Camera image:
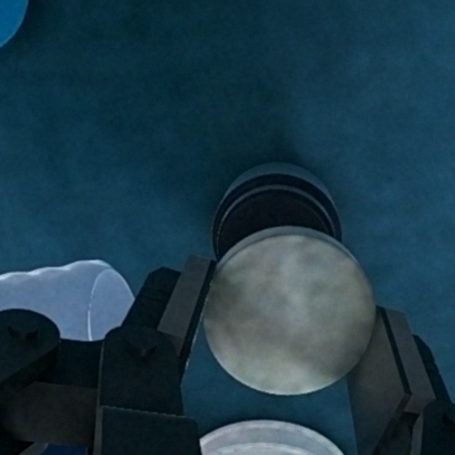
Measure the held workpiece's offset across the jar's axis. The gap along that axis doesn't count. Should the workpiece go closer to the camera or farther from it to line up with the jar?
Closer
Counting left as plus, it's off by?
-3 mm
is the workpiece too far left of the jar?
no
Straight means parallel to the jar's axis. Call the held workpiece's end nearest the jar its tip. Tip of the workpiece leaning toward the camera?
No
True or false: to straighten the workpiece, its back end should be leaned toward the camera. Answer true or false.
false
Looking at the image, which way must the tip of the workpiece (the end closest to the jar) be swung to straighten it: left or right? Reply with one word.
right
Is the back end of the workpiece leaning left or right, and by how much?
Right, 2°
